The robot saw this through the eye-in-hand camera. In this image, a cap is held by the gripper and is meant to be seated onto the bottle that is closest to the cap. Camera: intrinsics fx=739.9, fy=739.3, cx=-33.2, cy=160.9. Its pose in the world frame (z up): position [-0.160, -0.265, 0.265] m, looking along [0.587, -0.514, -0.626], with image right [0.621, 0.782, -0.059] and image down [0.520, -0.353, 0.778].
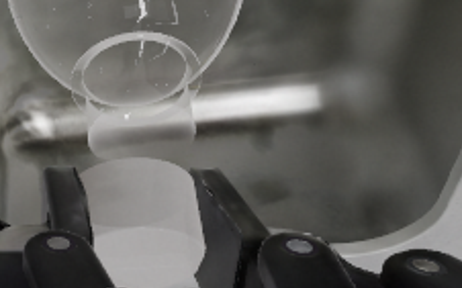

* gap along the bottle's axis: 34.5 mm
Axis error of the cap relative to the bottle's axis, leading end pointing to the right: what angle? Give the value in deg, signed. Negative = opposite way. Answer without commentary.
-1
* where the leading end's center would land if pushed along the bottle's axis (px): [118, 88]
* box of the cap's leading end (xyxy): [65, 157, 195, 227]
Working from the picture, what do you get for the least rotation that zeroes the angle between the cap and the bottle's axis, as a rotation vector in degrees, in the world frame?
[-1, -4, 0]
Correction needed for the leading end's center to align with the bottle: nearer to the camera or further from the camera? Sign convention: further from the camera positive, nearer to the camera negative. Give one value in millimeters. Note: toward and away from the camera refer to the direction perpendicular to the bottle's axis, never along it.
-0.3
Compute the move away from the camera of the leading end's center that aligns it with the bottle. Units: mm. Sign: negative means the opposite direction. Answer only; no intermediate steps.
-0.3
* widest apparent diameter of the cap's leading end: 131 px
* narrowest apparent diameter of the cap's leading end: 69 px
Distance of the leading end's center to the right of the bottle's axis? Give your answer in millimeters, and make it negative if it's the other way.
-4.2
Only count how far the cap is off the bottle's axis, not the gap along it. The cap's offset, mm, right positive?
-4.2 mm
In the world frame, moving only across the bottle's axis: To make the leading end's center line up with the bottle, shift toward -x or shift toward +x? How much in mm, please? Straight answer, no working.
+x, 1.5 mm
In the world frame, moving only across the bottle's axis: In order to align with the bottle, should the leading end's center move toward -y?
no
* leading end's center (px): [129, 195]
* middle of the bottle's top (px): [135, 85]
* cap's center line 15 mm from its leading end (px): [135, 252]
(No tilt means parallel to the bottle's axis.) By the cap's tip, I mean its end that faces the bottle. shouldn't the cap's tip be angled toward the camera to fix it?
no
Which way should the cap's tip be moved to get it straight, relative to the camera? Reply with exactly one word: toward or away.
away
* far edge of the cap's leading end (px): [132, 227]
